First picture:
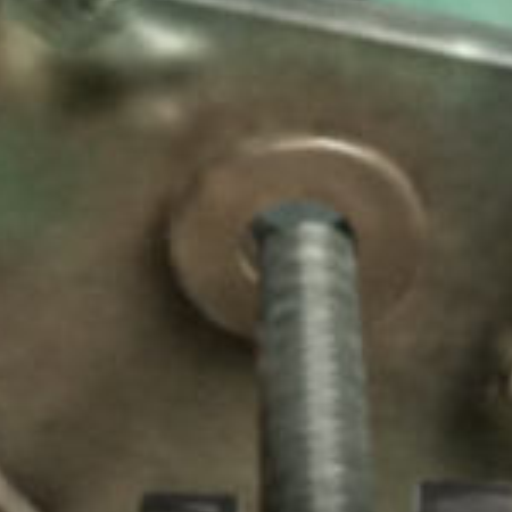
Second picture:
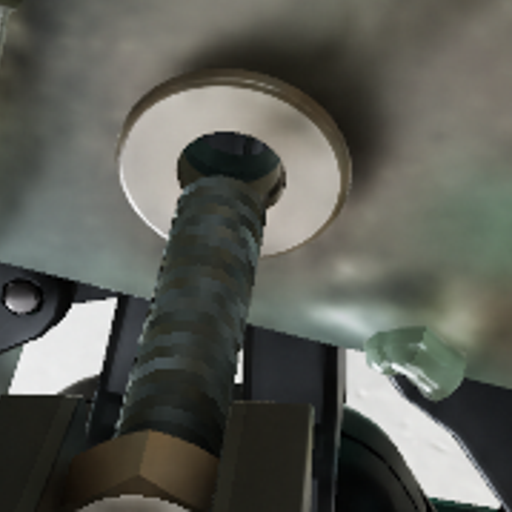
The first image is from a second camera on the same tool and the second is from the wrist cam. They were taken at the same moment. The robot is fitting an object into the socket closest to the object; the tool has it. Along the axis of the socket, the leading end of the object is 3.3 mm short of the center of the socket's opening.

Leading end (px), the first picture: (305, 254)
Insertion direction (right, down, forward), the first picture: [-0.08, -0.61, 0.79]
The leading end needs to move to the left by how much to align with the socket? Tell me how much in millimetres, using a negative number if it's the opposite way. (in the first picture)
1
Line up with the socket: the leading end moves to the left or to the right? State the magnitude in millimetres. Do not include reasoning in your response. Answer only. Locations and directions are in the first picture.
Left, 1 mm
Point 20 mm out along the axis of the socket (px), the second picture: (198, 315)
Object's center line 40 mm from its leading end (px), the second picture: (154, 503)
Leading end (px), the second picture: (222, 209)
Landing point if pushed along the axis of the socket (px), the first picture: (303, 234)
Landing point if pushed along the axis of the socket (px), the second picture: (227, 188)
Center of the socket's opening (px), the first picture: (298, 249)
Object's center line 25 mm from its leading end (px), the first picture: (314, 460)
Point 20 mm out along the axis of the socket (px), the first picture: (309, 389)
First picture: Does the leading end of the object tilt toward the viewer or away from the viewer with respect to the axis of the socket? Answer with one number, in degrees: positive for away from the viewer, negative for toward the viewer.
-5.1
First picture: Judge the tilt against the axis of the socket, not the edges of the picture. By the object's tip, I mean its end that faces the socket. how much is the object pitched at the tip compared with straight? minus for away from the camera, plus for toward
+5.1°
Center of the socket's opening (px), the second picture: (231, 174)
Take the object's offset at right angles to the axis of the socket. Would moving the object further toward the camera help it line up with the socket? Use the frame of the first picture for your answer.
No
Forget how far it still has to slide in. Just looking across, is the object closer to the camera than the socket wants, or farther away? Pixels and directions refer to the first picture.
closer
